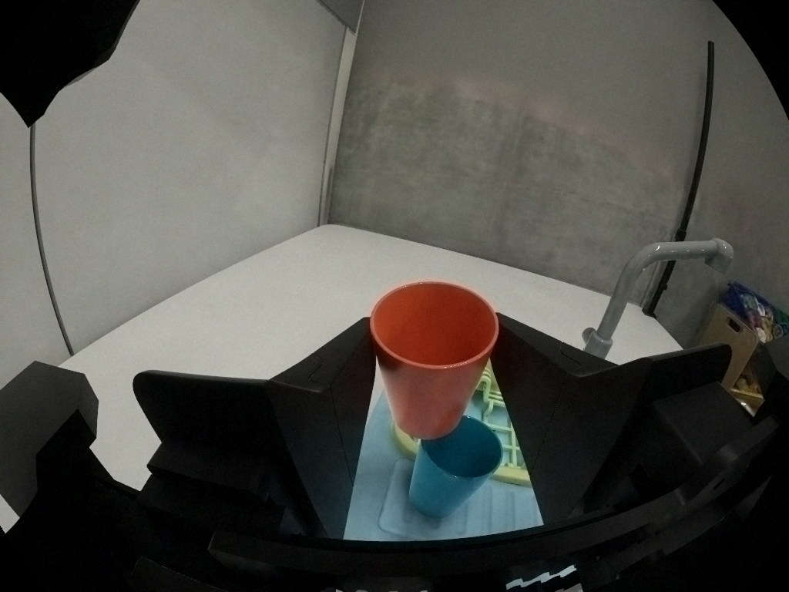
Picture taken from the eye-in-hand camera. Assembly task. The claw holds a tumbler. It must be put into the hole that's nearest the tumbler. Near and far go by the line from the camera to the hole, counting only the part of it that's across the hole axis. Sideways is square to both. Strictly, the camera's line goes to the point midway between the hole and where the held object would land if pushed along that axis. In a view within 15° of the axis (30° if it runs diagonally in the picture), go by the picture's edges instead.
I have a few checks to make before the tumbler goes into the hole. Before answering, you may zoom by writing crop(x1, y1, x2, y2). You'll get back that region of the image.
crop(230, 240, 540, 550)
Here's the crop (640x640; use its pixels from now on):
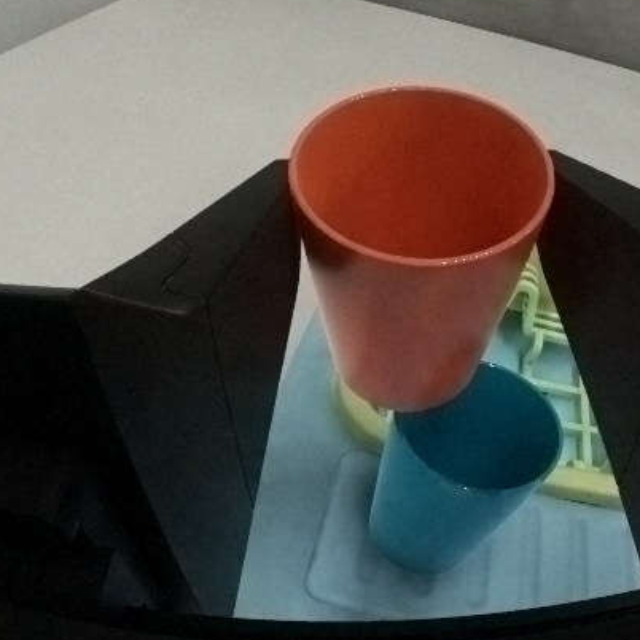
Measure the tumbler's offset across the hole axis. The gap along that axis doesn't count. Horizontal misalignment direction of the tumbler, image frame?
left
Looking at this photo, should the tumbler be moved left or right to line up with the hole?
It should be moved right.
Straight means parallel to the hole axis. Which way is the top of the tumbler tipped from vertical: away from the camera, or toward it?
toward
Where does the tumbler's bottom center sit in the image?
(405, 349)
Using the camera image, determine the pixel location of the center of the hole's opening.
(481, 421)
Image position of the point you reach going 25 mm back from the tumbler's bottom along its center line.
(413, 276)
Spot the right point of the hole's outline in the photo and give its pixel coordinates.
(558, 447)
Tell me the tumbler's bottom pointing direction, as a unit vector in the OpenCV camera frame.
[0.03, 0.80, 0.60]
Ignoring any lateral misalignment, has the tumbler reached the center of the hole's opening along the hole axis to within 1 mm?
No
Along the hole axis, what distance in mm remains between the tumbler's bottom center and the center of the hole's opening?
16.7 mm
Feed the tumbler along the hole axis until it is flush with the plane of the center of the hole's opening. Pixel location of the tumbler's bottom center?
(388, 398)
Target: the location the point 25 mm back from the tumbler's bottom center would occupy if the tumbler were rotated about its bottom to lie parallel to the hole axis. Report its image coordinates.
(435, 258)
